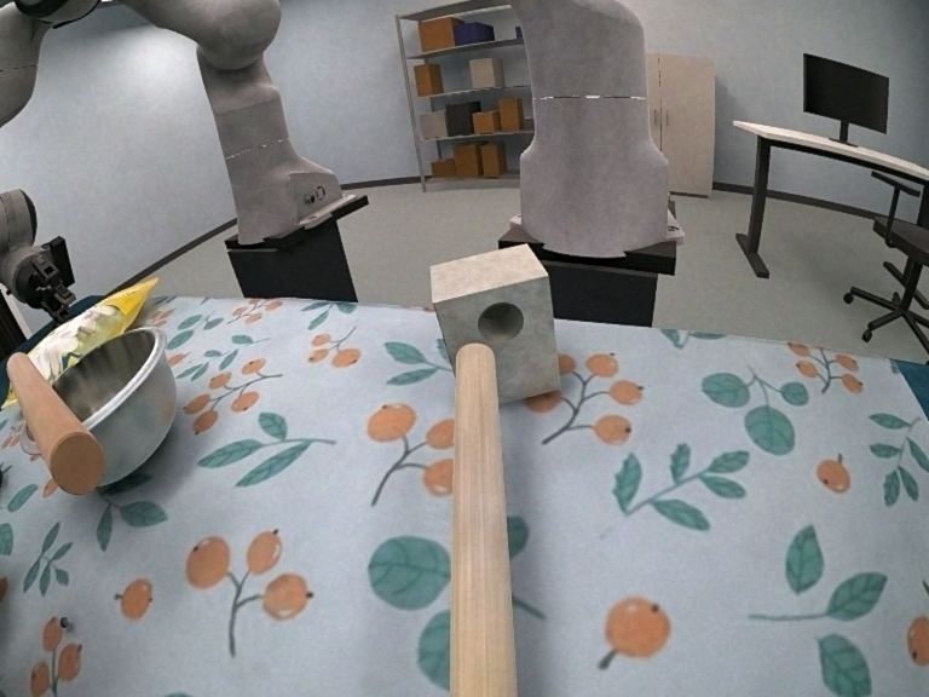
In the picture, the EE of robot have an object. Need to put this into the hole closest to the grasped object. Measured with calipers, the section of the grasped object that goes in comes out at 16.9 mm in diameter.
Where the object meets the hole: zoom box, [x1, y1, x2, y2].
[360, 260, 570, 470]
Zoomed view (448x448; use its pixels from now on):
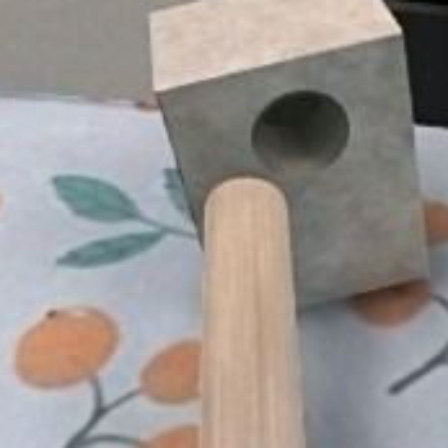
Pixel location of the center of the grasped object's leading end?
[245, 207]
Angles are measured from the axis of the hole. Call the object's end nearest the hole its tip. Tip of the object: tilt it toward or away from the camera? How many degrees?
Away, 3°
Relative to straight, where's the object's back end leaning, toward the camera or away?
It's leaning away from the camera.
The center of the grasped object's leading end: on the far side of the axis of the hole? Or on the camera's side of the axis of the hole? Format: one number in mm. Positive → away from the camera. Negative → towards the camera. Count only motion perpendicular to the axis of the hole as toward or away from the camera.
3.3
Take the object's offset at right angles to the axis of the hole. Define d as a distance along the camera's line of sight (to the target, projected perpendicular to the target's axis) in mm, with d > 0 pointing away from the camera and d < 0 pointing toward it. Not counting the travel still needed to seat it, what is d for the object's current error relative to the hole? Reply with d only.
3.3
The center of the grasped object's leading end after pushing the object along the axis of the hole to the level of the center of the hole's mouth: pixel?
[236, 165]
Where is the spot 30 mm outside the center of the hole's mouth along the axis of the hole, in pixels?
[327, 213]
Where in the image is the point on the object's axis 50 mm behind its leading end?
[251, 399]
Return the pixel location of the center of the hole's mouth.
[300, 134]
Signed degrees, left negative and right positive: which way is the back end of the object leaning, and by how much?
-7°
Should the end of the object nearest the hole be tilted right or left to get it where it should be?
left
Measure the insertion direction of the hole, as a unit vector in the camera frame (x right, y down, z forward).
[-0.10, -0.55, 0.83]
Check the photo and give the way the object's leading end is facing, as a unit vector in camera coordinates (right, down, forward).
[0.00, -0.62, 0.79]
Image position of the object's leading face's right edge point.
[286, 199]
